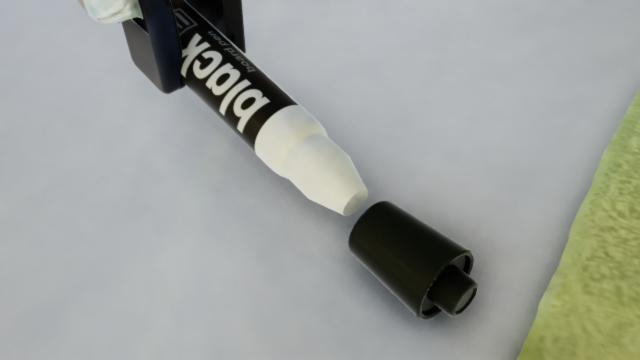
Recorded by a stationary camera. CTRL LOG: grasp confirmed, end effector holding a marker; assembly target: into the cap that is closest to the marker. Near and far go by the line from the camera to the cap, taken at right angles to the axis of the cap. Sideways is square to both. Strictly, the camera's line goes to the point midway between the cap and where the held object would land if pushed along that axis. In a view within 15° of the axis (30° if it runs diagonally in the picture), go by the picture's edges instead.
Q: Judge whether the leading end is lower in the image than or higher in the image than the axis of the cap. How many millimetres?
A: Higher, 2.4 mm
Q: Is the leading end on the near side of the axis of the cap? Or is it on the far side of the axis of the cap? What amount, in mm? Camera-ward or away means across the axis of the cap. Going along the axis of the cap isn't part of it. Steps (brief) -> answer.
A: Leading end at (355, 203), cap at (371, 228)
Gap along the axis ≈ 5.7 mm
Pushed straight in, it lands at (372, 215)
Its miss has a component of 6.7 px to the near side
Scale that way ≈ 2.01 px/mm
Offset = 6.7 / 2.01 = 3.3 mm
Answer: Near side, 3.3 mm
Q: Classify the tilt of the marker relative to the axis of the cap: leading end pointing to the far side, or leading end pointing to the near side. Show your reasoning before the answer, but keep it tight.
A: Leading end at (355, 203)
50 mm back along its center line: (233, 87)
If it were straight, that would be at (233, 110)
The difference has a component of 16.0 px to the near side
At about 2.6 px/mm, that's 16.0 / 2.6 = 6.2 mm
Its back end leans asin(6.2 / 50) = 7° that way, so its leading end points to the far side
Answer: Far side
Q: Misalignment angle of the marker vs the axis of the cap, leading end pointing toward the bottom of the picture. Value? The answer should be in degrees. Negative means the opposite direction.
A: 6
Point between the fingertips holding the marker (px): (190, 62)
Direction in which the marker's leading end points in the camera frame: [0.64, 0.62, -0.45]
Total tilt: 9 degrees
